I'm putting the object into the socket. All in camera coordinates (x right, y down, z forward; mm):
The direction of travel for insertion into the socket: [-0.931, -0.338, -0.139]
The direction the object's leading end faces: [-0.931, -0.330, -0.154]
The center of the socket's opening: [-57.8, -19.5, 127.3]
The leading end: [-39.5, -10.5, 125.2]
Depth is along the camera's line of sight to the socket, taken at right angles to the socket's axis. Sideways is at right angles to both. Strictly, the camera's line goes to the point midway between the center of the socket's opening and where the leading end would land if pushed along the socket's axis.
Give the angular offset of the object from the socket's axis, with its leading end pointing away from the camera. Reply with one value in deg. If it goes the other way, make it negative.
-1
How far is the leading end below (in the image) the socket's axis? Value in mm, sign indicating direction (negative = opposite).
+2.3
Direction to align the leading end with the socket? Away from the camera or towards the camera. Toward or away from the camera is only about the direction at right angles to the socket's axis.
away
